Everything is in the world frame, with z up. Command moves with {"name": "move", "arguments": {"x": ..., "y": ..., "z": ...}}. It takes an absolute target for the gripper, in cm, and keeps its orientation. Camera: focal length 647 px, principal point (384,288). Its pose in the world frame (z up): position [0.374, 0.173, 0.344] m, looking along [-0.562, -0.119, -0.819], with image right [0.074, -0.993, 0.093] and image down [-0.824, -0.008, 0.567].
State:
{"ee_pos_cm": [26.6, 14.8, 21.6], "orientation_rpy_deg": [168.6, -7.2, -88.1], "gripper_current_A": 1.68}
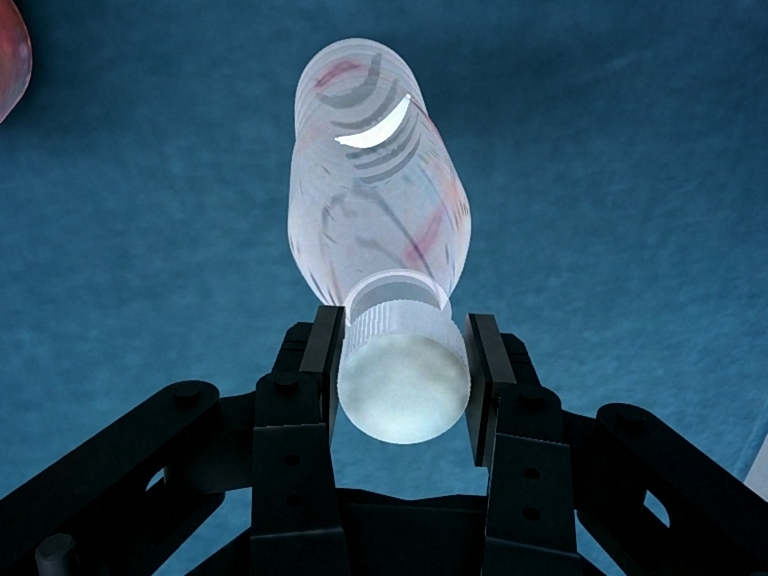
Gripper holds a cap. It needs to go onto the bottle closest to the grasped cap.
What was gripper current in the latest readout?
1.68 A
